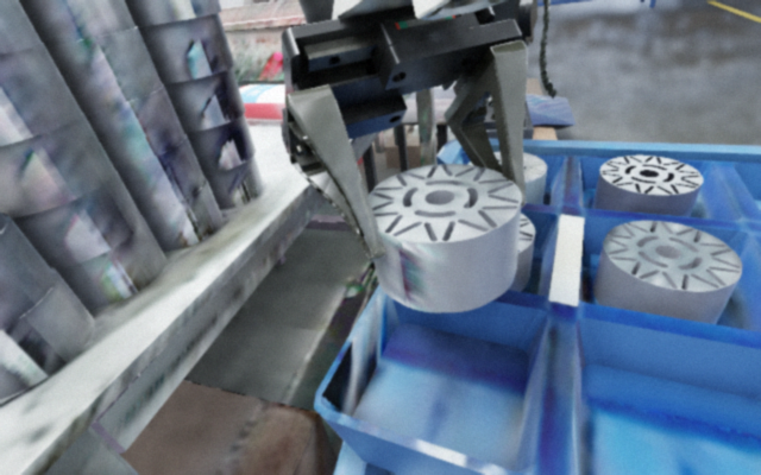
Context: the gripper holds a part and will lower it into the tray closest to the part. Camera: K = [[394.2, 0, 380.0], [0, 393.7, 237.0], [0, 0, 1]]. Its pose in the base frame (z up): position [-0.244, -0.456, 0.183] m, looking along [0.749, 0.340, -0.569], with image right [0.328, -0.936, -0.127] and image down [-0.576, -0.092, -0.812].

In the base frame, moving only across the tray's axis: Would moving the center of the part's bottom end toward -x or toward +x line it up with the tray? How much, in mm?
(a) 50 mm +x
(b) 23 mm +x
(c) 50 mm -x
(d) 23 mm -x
d

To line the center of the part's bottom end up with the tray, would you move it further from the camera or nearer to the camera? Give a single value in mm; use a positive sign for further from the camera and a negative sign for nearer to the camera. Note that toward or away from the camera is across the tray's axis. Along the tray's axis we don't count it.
-22

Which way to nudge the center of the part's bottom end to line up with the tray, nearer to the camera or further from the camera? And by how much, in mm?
nearer, 22 mm

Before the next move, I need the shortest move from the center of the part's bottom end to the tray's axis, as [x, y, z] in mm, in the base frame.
[-22.7, -1.5, 0.0]

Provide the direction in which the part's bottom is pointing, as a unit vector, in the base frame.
[0.00, -0.02, -1.00]

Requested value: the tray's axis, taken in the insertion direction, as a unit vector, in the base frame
[0.00, 0.00, -1.00]

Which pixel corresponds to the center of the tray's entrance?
(441, 354)

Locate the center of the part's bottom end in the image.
(444, 262)

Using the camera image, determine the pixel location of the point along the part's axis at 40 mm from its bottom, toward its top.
(439, 198)

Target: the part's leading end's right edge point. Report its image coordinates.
(515, 258)

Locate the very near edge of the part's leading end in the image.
(447, 313)

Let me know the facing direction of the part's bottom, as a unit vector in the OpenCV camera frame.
[0.14, 0.81, 0.56]

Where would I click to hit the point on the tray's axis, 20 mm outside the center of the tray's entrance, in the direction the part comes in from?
(440, 331)

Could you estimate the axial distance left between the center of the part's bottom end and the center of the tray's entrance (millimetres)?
49 mm

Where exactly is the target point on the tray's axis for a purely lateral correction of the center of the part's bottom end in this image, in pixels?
(437, 291)

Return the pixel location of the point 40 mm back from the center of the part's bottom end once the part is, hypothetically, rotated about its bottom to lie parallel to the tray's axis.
(441, 198)

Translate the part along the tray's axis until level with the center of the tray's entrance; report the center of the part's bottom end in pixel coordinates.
(446, 324)

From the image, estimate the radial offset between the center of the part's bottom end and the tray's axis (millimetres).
23 mm
